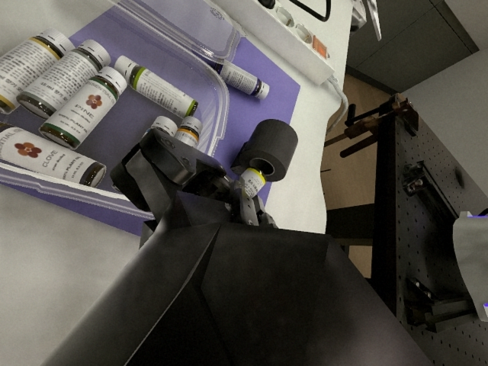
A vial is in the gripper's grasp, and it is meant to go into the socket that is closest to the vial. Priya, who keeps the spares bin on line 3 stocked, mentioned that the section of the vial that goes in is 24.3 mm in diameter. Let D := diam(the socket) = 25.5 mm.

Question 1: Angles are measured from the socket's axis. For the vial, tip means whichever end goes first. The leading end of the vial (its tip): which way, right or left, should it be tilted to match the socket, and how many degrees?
Left, 14.6°
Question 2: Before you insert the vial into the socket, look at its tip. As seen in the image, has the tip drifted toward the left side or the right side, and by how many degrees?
The right side, 14.6 degrees
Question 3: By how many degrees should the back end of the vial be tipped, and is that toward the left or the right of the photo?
14.6°, toward the right.
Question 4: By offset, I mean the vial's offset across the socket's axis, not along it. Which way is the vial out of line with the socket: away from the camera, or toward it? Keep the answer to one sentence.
It is out of line away from the camera.
